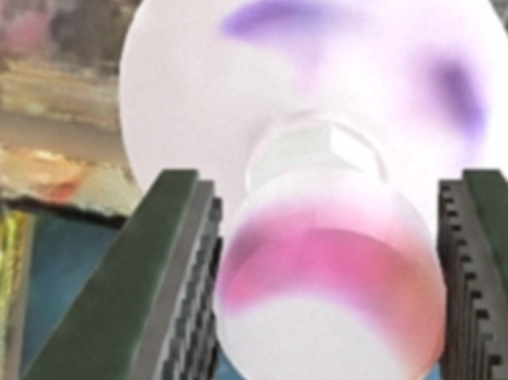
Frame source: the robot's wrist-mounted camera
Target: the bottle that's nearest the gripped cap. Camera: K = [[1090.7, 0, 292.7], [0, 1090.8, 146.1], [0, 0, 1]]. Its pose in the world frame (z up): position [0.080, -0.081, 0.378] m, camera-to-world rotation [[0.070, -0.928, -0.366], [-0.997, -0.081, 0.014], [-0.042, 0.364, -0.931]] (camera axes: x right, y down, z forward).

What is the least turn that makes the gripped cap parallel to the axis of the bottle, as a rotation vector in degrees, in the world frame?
[-1, -2, 0]
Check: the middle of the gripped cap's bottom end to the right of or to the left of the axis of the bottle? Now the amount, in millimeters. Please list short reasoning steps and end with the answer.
Leading end at (329, 264), bottle at (315, 215)
Gap along the axis ≈ 34.1 mm
Pushed straight on, it lands at (332, 163)
Its miss has a component of 14.2 px to the right
Scale that way ≈ 6.31 px/mm
Offset = 14.2 / 6.31 = 2.3 mm
So: right, 2.3 mm
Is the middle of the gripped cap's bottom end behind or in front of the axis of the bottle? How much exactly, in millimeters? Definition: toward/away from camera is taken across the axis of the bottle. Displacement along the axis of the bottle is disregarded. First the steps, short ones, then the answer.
Leading end at (329, 264), bottle at (315, 215)
Gap along the axis ≈ 34.1 mm
Pushed straight on, it lands at (332, 163)
Its miss has a component of 52.1 px toward the viewer
Scale that way ≈ 5.78 px/mm
Offset = 52.1 / 5.78 = 9.0 mm
So: in front, 9.0 mm
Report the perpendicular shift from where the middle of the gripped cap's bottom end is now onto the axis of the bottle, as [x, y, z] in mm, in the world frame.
[-9.1, 1.9, 0.0]
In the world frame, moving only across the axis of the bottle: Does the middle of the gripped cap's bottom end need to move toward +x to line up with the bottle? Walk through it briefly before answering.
Move to the right ≈ -2.2 mm, along [0.04, -1.00, 0.00]
Move away from the viewer ≈ 9.0 mm, along [-1.00, -0.04, 0.00]
x: -2.2 × 0.04 + 9.0 × -1.0 = -9.1 mm
So: no
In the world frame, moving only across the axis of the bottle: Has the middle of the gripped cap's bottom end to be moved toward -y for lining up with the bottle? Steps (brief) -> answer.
Move to the right ≈ -2.2 mm, along [0.04, -1.00, 0.00]
Move away from the viewer ≈ 9.0 mm, along [-1.00, -0.04, 0.00]
y: -2.2 × -1.0 + 9.0 × -0.04 = 1.8 mm
So: no
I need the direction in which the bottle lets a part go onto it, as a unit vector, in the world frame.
[0.00, 0.00, -1.00]
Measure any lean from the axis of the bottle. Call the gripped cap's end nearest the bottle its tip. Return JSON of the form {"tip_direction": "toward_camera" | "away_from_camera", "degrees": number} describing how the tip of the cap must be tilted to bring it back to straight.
{"tip_direction": "toward_camera", "degrees": 2}
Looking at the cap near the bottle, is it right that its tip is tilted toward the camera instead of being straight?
No
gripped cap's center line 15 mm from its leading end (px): (329, 320)
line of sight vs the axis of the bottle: 25°
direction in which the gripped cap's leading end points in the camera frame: [0.03, -0.33, 0.94]
